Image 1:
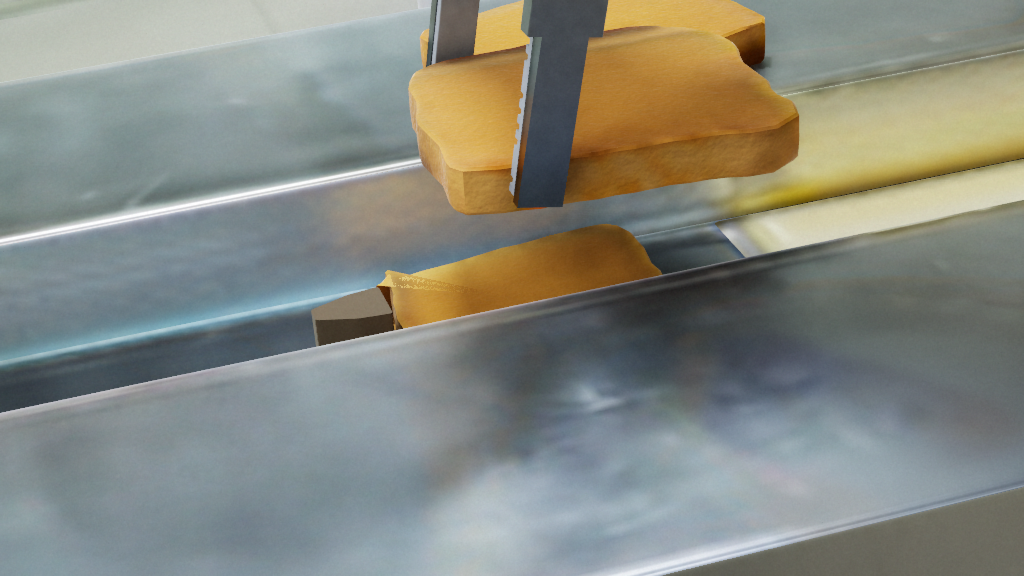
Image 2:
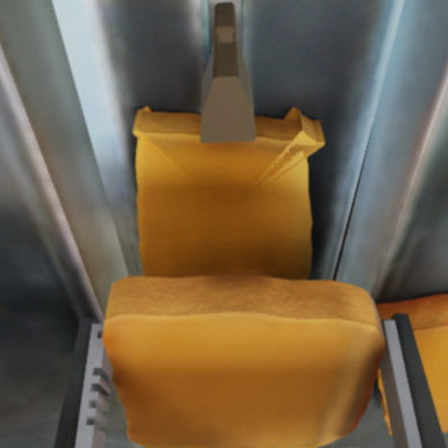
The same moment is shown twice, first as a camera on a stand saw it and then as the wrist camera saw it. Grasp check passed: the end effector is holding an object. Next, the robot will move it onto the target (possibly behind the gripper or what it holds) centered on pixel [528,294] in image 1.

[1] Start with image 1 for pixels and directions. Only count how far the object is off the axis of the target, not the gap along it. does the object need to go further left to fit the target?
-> yes
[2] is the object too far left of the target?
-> no
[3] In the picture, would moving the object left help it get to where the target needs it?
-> Yes
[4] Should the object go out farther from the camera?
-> No
